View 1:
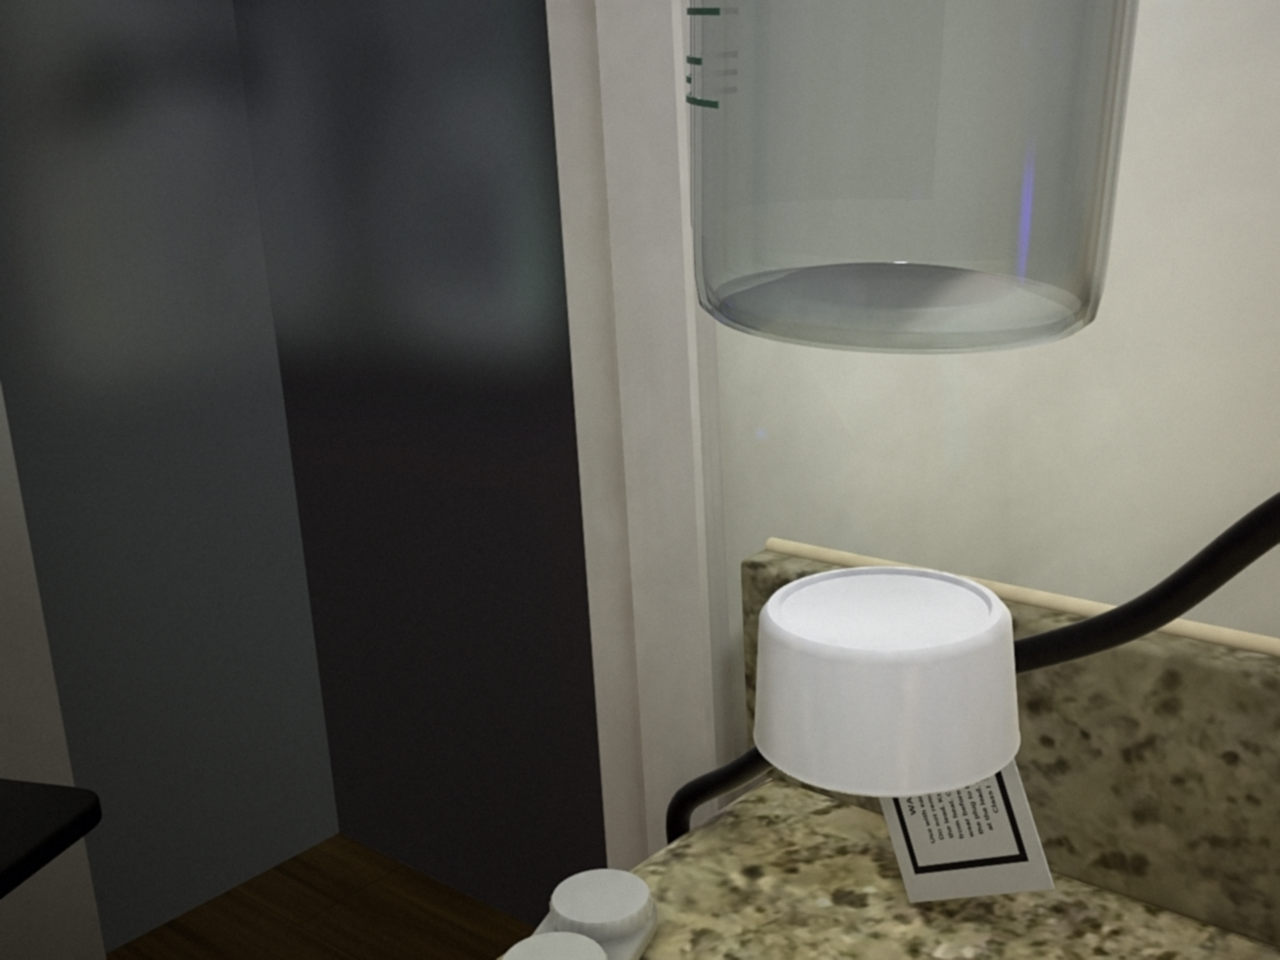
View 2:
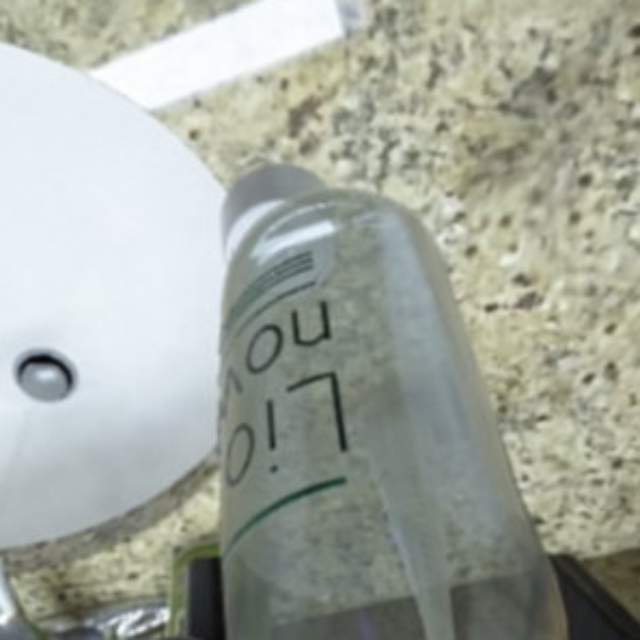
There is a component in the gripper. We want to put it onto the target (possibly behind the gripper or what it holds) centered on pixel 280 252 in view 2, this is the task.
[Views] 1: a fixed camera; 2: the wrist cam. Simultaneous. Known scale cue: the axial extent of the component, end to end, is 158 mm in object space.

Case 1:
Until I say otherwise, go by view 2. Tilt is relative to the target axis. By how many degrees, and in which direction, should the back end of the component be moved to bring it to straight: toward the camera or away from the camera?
4°, toward the camera

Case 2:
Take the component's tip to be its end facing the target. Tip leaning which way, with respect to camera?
Toward the camera.

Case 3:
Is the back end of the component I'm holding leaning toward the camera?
No.

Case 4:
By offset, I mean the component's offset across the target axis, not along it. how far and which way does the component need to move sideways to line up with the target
13 mm left

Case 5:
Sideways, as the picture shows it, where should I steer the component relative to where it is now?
Further left

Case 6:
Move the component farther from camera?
Yes

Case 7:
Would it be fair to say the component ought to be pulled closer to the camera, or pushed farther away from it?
pushed
